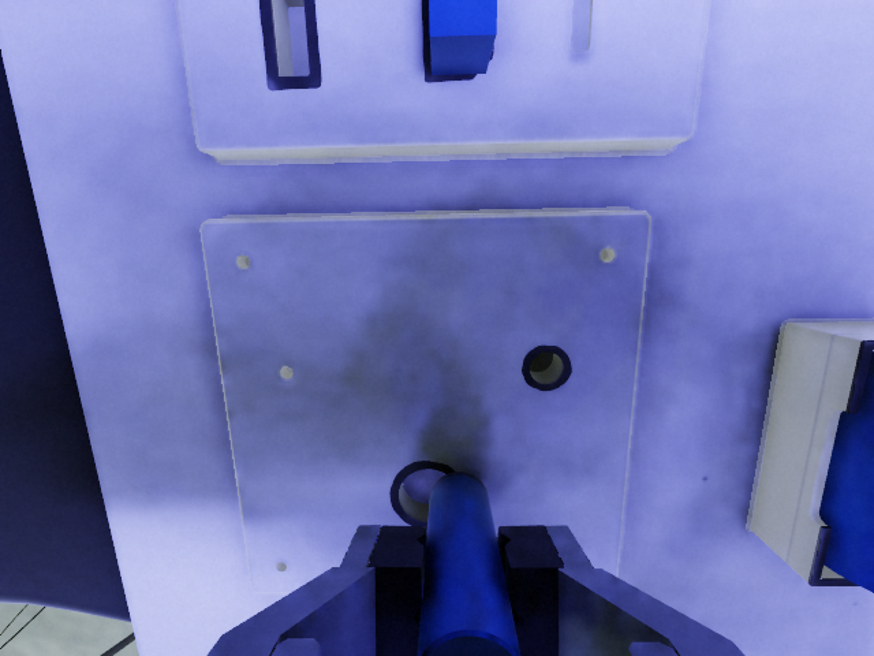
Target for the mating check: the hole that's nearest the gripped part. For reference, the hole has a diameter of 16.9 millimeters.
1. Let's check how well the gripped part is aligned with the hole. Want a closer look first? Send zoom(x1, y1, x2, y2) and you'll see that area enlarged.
zoom(350, 356, 650, 656)
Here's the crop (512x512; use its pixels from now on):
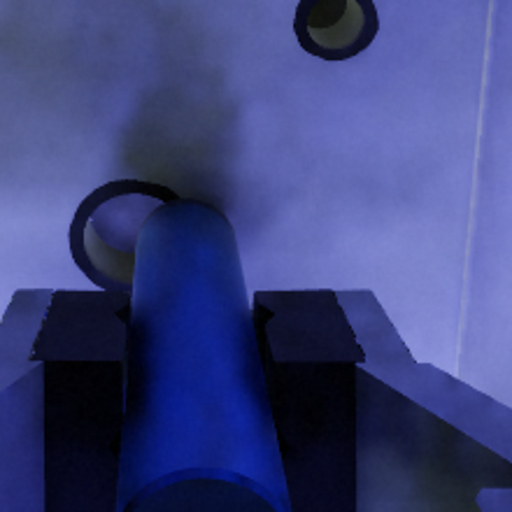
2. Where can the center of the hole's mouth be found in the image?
(134, 240)
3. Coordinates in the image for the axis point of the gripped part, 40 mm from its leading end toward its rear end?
(197, 459)
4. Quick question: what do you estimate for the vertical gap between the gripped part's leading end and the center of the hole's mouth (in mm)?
2.8 mm
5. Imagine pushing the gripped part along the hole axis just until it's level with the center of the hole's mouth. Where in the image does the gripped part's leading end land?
(185, 233)
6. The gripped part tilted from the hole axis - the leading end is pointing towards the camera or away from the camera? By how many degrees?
away, 6°
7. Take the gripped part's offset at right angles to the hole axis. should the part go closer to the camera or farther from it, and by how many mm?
farther from the camera, 1.2 mm
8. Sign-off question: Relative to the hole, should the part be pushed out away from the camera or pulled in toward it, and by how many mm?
Out away from the camera, 1.2 mm
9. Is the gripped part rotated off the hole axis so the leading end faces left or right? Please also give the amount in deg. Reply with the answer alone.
right, 1°
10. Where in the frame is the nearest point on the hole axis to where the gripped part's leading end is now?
(134, 250)
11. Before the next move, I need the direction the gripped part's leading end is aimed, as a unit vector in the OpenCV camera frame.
[0.03, -0.10, 0.99]
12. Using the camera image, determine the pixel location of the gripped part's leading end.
(186, 244)
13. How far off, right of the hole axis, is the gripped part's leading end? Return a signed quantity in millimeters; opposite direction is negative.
8.5
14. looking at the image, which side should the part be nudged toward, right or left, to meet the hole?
left
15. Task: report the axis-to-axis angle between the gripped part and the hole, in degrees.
6°
